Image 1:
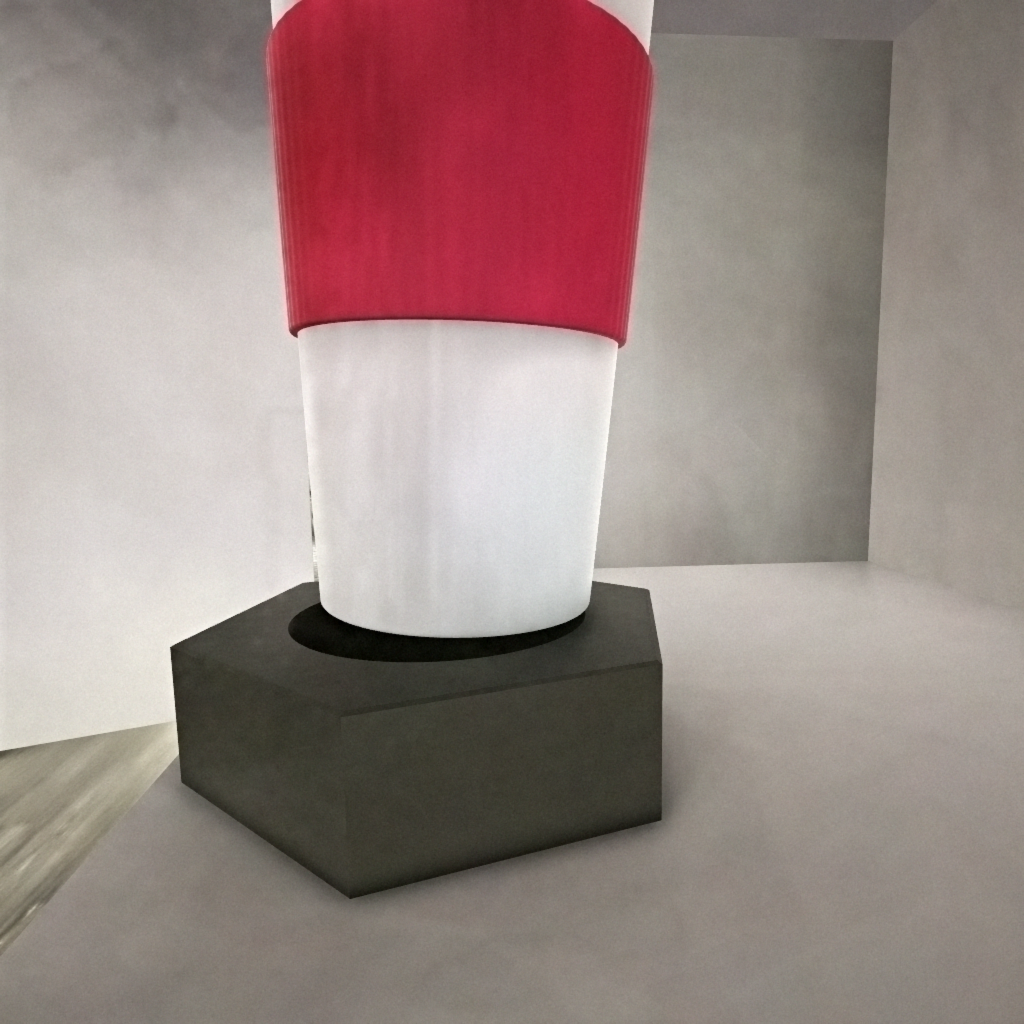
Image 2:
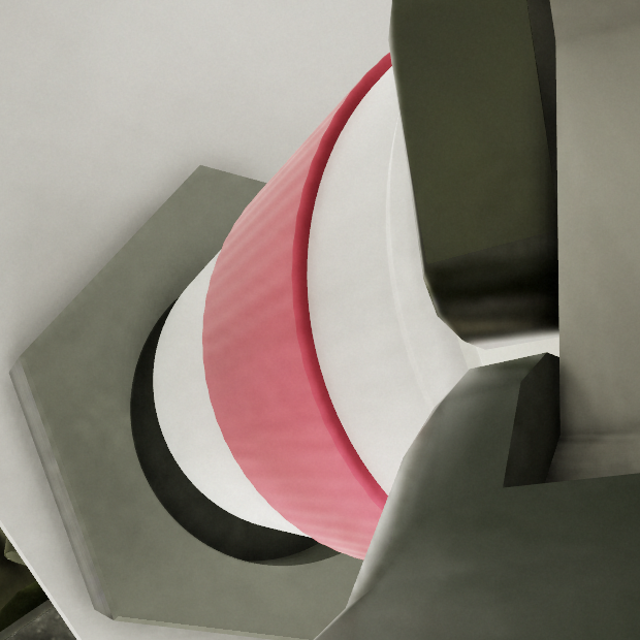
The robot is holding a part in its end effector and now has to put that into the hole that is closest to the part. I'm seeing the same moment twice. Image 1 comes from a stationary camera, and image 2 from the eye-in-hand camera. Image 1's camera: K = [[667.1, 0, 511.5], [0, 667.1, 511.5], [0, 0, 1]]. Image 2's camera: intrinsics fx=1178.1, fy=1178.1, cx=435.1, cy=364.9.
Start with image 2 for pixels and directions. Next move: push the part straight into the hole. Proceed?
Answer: Not yet. Tilt the part's tail end 2.7 degrees toward the viewer, pivoting on its leading end. Move the part 5 mm toward the bottom of the picture and 3 mm toward the viewer. Then push it straight in.
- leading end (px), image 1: [457, 596]
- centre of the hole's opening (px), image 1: [440, 612]
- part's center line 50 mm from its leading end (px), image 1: [460, 399]
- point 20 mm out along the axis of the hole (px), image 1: [437, 533]
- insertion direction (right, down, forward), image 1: [0.02, 0.99, 0.12]
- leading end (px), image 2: [296, 384]
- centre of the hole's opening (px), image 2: [287, 409]
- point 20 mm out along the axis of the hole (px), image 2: [313, 402]
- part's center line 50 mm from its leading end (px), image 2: [382, 357]
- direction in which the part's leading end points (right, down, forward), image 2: [-0.44, 0.12, 0.89]
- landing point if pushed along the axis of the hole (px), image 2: [293, 385]
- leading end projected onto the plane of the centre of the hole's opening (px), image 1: [457, 607]
